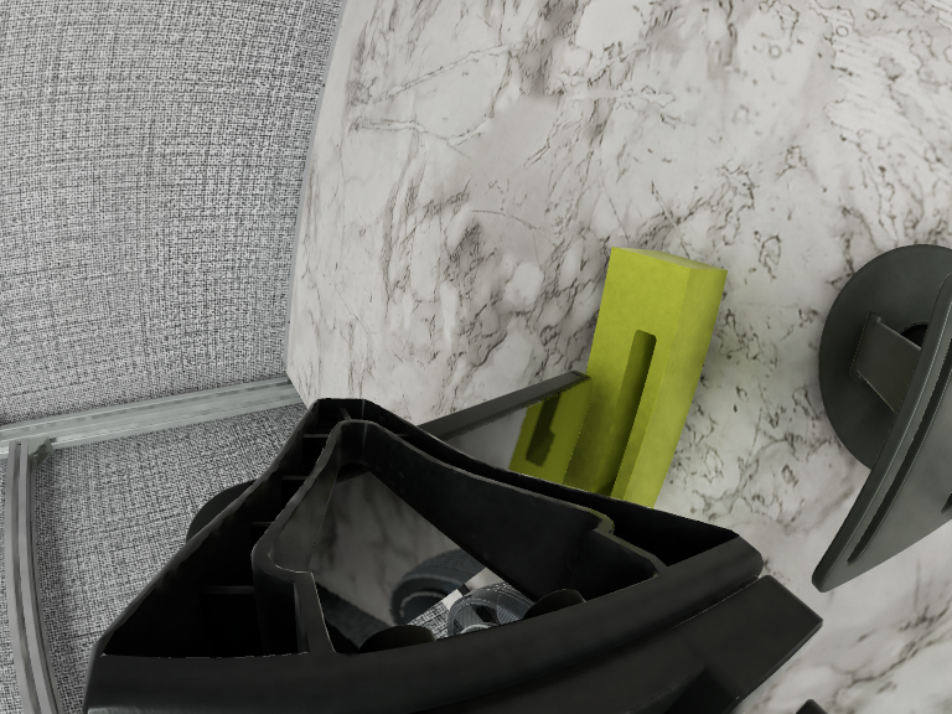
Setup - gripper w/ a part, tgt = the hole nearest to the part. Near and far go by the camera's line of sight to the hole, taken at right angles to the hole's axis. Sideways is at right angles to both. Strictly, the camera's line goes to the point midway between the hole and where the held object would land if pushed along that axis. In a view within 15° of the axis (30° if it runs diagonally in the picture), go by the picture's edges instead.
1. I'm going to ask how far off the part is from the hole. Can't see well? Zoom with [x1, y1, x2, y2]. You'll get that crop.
[210, 150, 760, 700]
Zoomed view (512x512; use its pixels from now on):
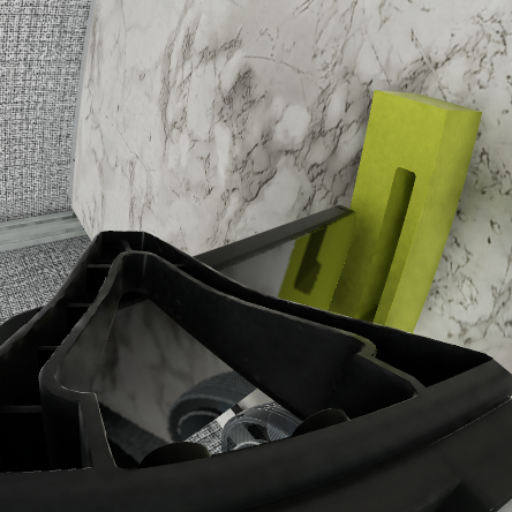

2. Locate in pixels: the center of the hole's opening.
(383, 254)

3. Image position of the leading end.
(331, 276)

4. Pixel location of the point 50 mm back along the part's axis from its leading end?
(265, 318)

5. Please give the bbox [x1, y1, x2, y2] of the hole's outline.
[353, 165, 416, 330]

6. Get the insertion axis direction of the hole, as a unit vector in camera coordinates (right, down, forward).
[0.75, -0.14, 0.65]

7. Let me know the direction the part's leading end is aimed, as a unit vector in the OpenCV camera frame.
[0.61, -0.14, 0.78]

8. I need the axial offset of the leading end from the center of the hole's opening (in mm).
4 mm

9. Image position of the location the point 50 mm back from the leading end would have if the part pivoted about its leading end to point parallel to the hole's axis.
(246, 314)

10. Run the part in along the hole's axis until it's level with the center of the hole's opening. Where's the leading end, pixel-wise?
(338, 273)

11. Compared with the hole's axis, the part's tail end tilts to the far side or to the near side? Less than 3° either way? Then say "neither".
Near side

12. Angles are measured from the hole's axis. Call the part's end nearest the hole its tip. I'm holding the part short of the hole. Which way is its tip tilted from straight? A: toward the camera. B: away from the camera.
B

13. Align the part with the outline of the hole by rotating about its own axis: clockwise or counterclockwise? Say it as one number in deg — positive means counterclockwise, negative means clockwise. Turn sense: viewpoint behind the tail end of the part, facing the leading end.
+3

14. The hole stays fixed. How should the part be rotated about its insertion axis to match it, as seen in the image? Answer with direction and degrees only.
counterclockwise 3 degrees

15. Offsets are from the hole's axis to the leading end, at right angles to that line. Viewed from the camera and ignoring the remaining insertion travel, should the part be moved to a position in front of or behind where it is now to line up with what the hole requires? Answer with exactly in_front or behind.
in_front

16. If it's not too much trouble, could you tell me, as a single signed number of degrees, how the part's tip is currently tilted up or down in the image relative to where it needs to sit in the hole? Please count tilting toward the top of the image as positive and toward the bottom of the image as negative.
+5°

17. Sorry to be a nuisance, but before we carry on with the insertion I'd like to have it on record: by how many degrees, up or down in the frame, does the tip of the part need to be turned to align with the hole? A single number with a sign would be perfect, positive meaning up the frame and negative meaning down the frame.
-5°
